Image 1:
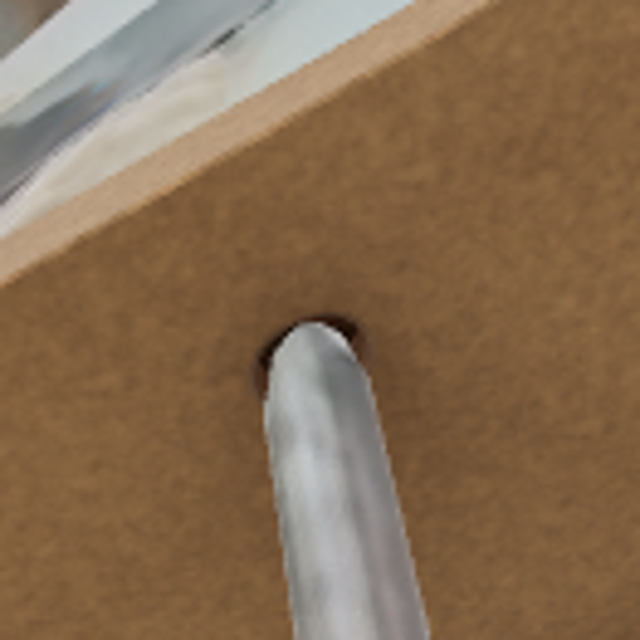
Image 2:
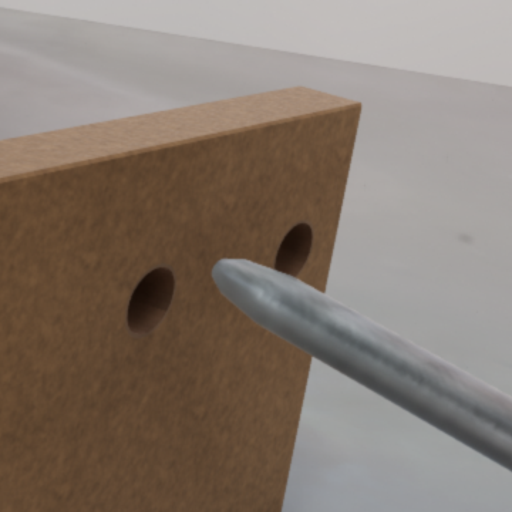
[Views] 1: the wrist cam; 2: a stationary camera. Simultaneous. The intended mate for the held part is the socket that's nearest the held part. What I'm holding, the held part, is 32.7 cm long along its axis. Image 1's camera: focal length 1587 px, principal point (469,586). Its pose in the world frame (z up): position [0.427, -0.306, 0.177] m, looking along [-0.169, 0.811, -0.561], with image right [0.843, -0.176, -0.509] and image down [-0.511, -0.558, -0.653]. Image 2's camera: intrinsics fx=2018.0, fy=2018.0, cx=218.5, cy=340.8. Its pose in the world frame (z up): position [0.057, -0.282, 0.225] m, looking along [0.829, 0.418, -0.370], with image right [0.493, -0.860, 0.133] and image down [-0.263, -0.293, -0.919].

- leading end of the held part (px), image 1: (305,337)
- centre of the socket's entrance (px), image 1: (312,366)
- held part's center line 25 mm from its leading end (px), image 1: (329,457)
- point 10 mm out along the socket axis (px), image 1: (319,398)
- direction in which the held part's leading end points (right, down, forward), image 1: [-0.19, -0.69, 0.69]
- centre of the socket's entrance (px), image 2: (151,301)
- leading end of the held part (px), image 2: (219,268)
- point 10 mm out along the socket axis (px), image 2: (193,315)
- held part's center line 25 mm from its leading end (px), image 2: (321,325)
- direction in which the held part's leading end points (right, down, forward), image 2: [-0.79, -0.46, 0.42]
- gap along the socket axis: 12.1 mm
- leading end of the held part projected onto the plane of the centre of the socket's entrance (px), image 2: (167,251)
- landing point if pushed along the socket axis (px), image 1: (297,300)
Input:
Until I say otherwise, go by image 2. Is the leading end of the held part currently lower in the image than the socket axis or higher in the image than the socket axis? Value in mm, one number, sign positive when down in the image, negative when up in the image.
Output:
-10.4
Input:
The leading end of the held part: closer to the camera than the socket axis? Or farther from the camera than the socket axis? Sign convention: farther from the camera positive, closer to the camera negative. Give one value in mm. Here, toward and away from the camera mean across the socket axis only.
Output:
0.0
